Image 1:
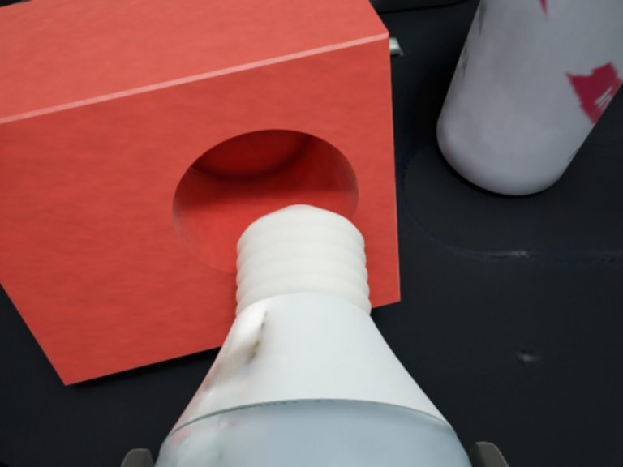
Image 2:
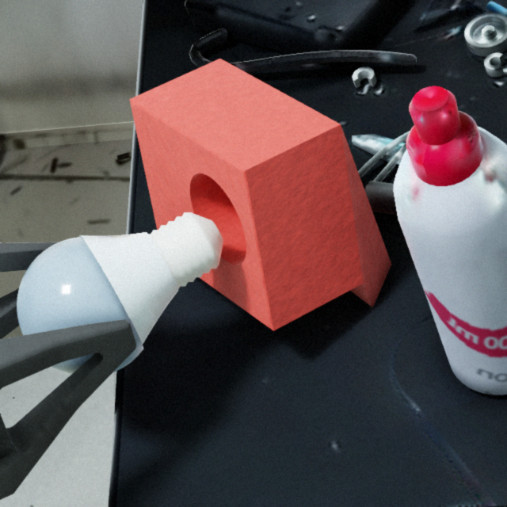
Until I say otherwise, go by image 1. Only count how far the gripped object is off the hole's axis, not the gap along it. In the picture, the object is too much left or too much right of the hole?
Too much right
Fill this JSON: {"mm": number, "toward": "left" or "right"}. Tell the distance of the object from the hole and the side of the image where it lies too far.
{"mm": 5.9, "toward": "right"}
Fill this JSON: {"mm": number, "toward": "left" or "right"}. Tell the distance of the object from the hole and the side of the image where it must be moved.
{"mm": 5.9, "toward": "left"}
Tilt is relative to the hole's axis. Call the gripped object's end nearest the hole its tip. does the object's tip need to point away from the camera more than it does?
yes
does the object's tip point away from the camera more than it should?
no
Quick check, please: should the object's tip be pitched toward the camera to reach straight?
No
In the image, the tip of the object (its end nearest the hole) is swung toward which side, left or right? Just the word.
right
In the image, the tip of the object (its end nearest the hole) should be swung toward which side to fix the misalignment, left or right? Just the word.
left
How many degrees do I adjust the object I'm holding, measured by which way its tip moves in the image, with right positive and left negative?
-12.0°
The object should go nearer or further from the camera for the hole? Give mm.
Nearer, 1.3 mm.
